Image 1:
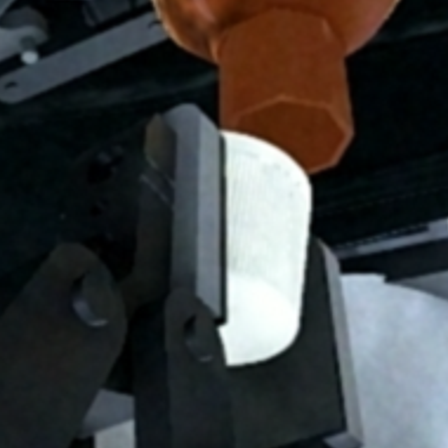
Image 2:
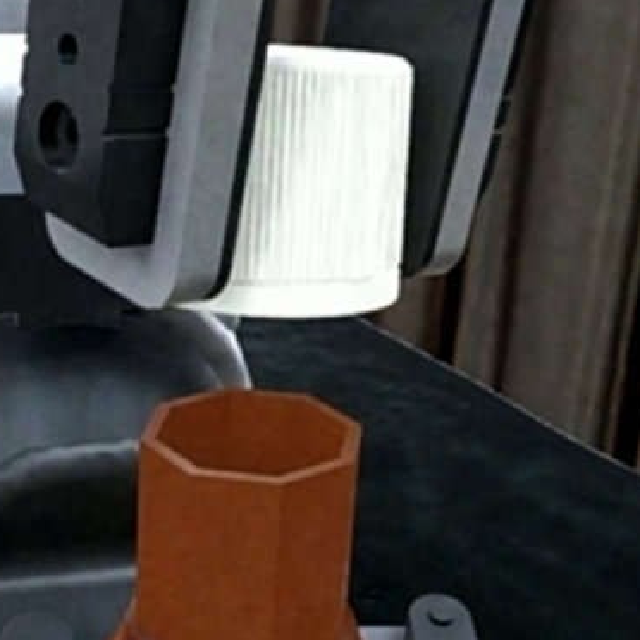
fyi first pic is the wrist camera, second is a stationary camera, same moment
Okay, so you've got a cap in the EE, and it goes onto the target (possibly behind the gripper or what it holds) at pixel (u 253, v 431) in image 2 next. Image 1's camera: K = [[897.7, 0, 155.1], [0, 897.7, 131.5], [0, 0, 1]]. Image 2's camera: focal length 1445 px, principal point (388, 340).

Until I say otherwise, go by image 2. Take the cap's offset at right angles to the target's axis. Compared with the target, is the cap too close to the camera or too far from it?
Too far
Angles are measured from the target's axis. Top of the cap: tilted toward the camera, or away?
Away
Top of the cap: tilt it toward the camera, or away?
Toward
